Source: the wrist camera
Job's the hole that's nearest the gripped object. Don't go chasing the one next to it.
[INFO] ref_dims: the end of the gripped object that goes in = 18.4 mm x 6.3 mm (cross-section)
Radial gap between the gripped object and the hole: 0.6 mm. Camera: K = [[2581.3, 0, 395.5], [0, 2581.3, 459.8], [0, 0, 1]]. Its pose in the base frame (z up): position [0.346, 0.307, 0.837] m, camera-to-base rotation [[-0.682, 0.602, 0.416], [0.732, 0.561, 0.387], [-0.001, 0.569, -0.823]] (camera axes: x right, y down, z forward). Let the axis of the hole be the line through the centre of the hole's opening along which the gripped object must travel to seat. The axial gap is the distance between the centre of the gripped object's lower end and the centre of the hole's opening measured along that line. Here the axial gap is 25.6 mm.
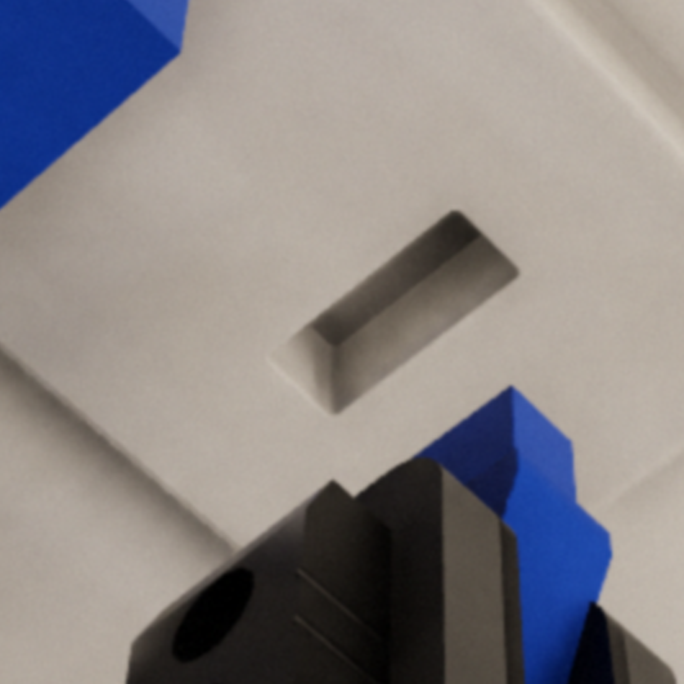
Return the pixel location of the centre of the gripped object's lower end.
(438, 488)
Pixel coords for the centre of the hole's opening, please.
(392, 316)
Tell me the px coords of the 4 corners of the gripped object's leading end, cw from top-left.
(307, 533), (511, 384), (573, 443), (370, 586)
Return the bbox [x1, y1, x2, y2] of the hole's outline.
[265, 208, 521, 418]
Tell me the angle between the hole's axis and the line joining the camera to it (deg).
31.5°
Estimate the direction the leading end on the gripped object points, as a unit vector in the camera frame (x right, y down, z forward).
[0.01, -0.58, 0.81]
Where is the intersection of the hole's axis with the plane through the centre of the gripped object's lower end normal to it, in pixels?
(391, 512)
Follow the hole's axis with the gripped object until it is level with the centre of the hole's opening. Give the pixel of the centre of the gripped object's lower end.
(434, 293)
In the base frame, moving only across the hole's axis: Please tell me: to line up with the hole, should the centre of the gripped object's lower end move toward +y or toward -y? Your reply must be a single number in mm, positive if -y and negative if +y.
0.9
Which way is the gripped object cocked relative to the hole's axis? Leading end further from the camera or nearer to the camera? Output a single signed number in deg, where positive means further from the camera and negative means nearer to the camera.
-1.0
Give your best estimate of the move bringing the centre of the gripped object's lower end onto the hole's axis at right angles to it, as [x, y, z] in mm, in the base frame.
[3.6, -0.9, 0.0]
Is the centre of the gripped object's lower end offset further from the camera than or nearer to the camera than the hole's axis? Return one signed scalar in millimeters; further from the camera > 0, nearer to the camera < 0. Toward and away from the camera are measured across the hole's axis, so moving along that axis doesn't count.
-2.0
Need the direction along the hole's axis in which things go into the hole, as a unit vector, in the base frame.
[0.00, 0.00, -1.00]
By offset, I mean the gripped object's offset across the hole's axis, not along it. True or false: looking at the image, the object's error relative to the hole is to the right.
True
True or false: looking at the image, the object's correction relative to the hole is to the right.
False
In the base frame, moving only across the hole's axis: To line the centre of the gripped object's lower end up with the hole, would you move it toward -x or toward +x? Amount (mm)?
+x, 3.6 mm
